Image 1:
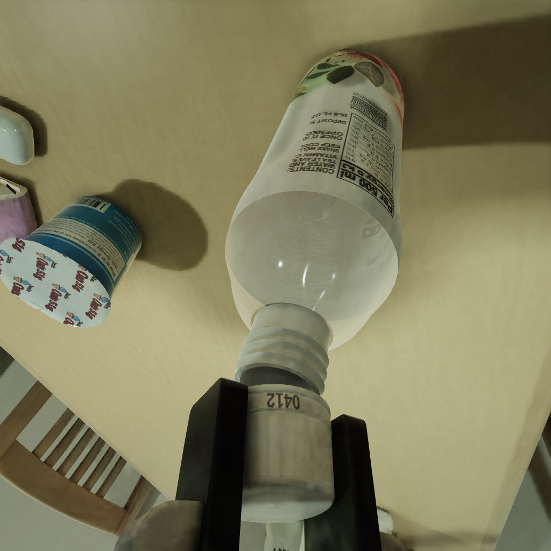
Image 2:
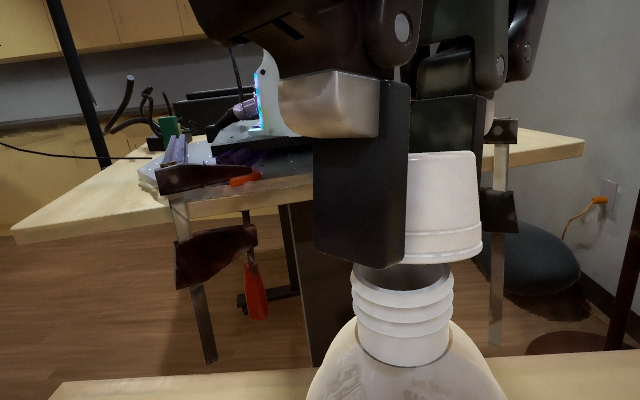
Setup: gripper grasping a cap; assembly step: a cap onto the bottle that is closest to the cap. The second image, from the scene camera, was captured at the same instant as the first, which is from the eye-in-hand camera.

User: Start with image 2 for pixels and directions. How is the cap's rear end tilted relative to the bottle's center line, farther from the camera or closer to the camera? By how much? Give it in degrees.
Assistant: 14° farther
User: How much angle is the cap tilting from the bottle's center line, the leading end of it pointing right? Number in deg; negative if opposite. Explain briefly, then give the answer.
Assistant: Leading end at (412, 246)
20 mm back along its center line: (410, 167)
If it were straight, that would be at (411, 170)
The difference has a component of 0.3 px left
At about 4.25 px/mm, that's 0.3 / 4.25 = 0.1 mm
Its rear end leans asin(0.1 / 20) = 0° that way
=> 0
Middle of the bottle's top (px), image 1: (276, 388)
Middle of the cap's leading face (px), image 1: (272, 414)
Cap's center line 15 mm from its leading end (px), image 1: (272, 469)
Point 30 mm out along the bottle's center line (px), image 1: (247, 501)
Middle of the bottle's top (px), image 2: (400, 266)
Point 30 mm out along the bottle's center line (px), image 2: (396, 155)
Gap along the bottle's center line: 6.1 mm
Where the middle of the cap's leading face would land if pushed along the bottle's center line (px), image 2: (413, 266)
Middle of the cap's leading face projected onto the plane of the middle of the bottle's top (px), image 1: (277, 394)
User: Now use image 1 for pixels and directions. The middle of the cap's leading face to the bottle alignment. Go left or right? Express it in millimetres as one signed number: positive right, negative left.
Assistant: -0.6
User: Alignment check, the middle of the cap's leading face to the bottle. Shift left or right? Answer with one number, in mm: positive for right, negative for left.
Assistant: -0.6
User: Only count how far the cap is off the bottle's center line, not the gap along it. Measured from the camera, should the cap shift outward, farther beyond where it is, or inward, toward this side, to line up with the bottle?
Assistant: Inward
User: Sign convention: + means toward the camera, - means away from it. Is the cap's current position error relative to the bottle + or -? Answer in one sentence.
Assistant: The error is -.
